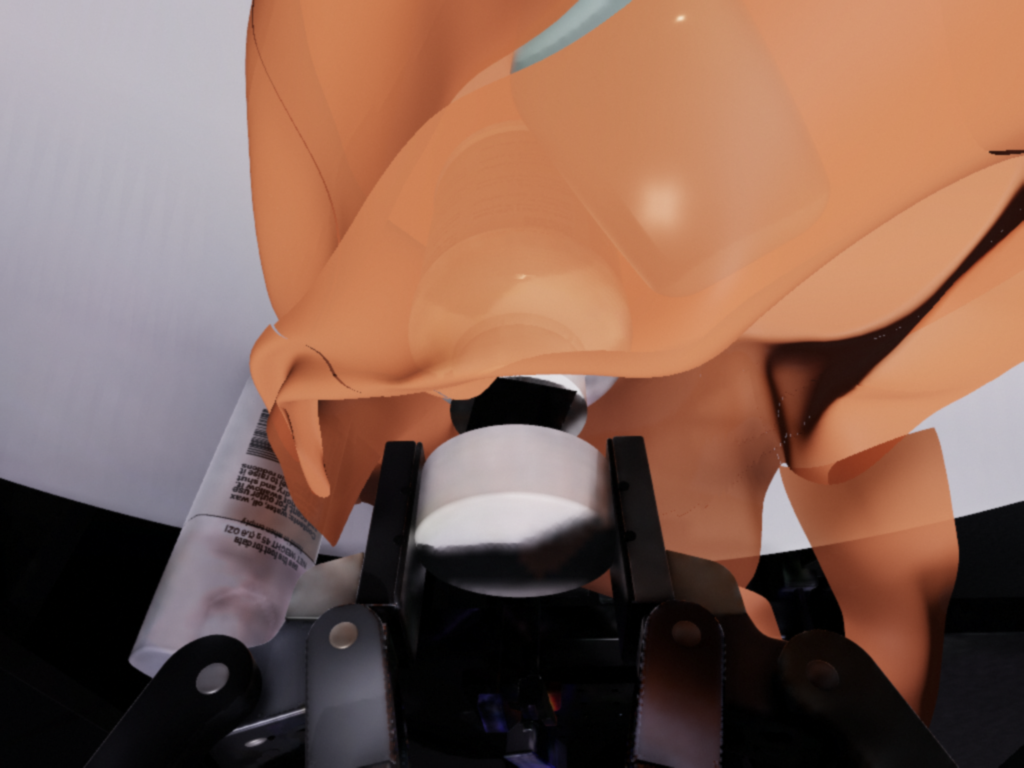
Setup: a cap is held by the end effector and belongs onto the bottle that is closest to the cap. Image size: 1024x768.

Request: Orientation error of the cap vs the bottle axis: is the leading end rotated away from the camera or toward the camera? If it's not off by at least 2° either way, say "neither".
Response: Toward

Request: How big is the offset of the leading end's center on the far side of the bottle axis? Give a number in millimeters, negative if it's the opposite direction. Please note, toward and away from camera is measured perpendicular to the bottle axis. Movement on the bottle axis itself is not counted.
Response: 0.3

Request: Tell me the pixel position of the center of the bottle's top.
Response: (518, 414)

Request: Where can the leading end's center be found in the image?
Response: (517, 484)

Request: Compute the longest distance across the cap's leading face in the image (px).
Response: 192

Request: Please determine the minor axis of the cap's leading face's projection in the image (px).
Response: 109

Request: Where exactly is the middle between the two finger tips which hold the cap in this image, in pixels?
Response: (516, 468)

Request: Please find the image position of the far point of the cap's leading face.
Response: (516, 533)

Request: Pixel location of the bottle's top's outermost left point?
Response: (449, 412)

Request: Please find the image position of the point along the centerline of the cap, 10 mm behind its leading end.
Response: (516, 527)

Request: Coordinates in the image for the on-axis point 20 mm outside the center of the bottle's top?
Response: (517, 486)

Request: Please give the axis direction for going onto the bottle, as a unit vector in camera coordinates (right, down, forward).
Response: [0.02, -0.70, 0.71]

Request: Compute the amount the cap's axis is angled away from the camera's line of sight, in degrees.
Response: 56

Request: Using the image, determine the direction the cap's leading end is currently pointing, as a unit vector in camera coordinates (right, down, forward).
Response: [0.02, -0.74, 0.67]

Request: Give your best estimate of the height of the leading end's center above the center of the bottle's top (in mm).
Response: 19.4

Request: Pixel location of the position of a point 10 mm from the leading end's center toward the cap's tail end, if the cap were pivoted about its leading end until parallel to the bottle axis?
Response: (516, 526)

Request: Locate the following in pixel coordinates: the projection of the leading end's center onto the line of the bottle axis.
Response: (517, 483)

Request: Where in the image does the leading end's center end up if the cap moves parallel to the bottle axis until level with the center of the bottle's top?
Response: (518, 415)
